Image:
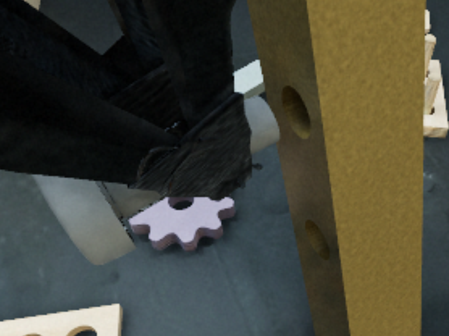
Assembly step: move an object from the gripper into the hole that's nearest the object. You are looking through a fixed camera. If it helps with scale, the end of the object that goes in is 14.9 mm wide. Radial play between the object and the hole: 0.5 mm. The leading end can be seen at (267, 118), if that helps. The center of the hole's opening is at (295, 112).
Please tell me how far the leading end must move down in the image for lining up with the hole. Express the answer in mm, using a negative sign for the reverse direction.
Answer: 1.1
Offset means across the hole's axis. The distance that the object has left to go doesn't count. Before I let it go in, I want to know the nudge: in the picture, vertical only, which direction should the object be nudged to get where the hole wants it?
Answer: Down
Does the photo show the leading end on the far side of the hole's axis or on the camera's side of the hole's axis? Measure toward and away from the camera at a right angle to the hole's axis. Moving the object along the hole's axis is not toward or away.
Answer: Far side
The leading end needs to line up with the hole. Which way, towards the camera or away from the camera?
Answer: Towards
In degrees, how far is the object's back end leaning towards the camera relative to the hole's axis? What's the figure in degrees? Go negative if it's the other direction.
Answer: -2
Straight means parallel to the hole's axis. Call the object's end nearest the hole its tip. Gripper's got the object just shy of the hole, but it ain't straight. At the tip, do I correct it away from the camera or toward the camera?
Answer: Away
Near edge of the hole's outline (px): (306, 108)
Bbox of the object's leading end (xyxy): [254, 95, 280, 141]
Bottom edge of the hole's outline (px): (306, 138)
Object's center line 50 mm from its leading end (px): (85, 198)
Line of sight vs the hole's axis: 67°
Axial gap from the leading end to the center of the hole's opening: 8.0 mm
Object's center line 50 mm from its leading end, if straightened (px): (78, 187)
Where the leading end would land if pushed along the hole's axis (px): (292, 109)
